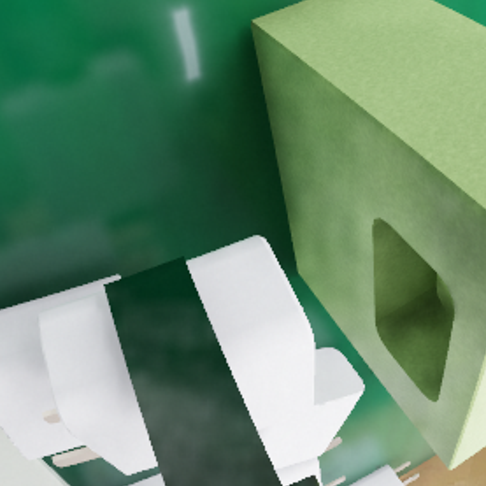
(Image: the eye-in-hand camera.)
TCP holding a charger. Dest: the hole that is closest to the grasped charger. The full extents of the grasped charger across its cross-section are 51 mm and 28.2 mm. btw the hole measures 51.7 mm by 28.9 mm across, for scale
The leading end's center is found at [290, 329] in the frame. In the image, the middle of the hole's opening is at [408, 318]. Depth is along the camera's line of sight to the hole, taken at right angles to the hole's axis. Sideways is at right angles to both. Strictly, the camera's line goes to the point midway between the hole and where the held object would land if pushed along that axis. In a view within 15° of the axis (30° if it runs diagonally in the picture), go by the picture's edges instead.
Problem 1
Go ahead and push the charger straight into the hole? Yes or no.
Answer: No. Swing the charger's rear end 5° down in the image, pivoting on its leading end. Twist it 9° counterclockwise, as seen from its rear end. Move the charger 11 mm down in the image and 4 mm closer to the camera. Then guide it straight in.
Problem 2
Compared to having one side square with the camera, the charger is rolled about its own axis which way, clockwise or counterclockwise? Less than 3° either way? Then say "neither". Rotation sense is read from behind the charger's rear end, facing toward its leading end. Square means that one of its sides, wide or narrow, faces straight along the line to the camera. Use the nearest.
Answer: counterclockwise
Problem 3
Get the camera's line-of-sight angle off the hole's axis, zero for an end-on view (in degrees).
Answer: 70
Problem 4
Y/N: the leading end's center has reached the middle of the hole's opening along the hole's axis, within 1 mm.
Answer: no
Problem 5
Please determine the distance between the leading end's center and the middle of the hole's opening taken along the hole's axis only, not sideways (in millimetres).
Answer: 24
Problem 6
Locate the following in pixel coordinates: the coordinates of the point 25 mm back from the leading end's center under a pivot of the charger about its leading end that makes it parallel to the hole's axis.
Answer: [190, 377]
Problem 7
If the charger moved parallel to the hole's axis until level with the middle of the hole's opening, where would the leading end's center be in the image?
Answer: [379, 281]
